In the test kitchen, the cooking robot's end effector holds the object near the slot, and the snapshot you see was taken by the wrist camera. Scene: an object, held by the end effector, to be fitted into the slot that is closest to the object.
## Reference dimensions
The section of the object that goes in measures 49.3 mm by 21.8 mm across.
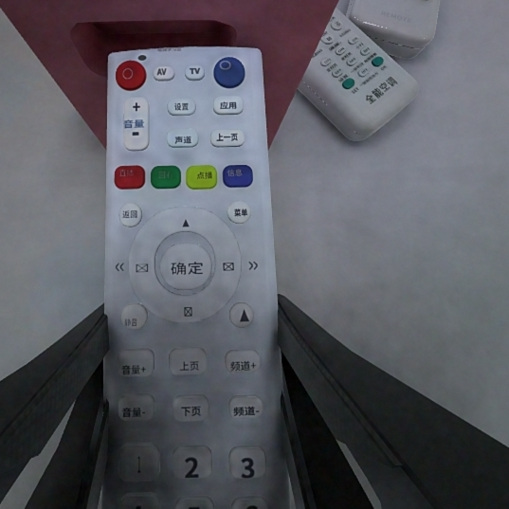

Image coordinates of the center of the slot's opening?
x=157, y=51

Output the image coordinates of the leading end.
x=185, y=59

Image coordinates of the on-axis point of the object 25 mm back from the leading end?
x=187, y=129

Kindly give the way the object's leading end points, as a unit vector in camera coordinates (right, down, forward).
[-0.03, -0.99, 0.14]

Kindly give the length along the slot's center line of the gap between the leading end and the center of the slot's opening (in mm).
3.1

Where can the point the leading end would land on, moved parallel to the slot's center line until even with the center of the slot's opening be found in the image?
x=185, y=52

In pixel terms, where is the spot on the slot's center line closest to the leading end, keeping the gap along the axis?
x=157, y=59

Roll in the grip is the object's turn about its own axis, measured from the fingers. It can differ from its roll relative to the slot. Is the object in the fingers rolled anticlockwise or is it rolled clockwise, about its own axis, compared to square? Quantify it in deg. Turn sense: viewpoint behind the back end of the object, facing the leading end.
2 degrees anticlockwise

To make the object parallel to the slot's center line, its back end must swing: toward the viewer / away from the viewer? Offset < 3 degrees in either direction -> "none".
toward

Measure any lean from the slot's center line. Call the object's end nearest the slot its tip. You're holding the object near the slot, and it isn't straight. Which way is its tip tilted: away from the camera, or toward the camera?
toward

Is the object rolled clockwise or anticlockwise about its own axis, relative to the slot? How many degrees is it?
1 degree anticlockwise

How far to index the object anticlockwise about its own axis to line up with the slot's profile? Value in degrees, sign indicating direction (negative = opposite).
-1

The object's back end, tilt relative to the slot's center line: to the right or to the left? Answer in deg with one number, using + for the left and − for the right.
-1

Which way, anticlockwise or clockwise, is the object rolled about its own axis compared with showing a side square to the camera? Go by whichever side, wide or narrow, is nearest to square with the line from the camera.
anticlockwise

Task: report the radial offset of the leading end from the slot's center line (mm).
9.6

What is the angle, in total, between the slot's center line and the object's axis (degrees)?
6
